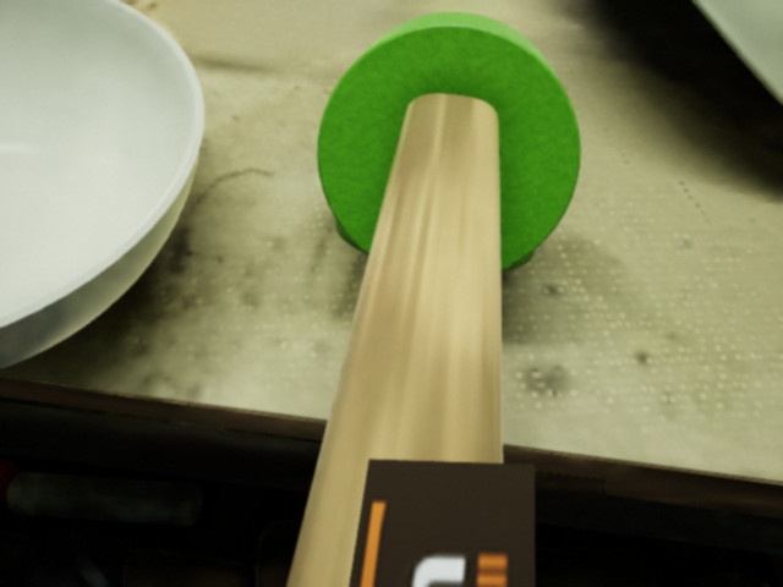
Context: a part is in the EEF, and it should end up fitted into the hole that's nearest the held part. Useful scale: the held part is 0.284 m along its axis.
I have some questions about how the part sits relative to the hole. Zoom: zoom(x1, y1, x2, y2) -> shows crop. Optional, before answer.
zoom(260, 20, 610, 370)
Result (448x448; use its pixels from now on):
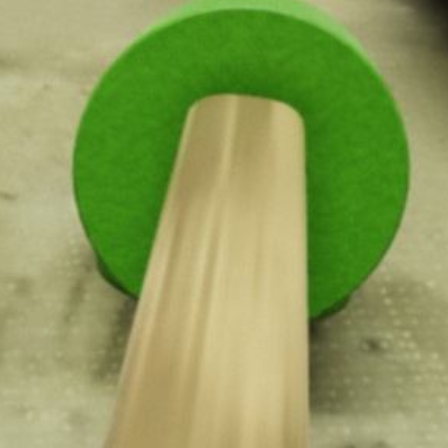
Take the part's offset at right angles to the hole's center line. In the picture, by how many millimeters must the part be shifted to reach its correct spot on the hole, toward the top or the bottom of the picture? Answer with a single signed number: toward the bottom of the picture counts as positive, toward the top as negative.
+9.6 mm
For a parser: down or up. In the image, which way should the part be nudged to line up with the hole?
down
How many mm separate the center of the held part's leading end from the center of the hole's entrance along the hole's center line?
4.5 mm
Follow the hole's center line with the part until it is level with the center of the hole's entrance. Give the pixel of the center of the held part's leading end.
(244, 131)
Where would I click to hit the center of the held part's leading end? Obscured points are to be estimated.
(243, 136)
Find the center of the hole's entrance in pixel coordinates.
(238, 181)
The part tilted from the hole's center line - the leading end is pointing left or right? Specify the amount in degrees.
Right, 1°
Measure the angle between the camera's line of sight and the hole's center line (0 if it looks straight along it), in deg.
15°
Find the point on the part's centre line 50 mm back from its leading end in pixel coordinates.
(227, 266)
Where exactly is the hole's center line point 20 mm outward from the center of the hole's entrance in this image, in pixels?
(234, 211)
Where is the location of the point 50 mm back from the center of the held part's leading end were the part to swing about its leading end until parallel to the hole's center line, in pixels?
(232, 216)
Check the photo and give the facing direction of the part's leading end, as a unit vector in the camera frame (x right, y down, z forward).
[0.11, -0.54, 0.83]
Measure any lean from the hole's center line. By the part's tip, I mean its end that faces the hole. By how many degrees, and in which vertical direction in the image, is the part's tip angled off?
9° up
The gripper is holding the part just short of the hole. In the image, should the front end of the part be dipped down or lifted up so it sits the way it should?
down
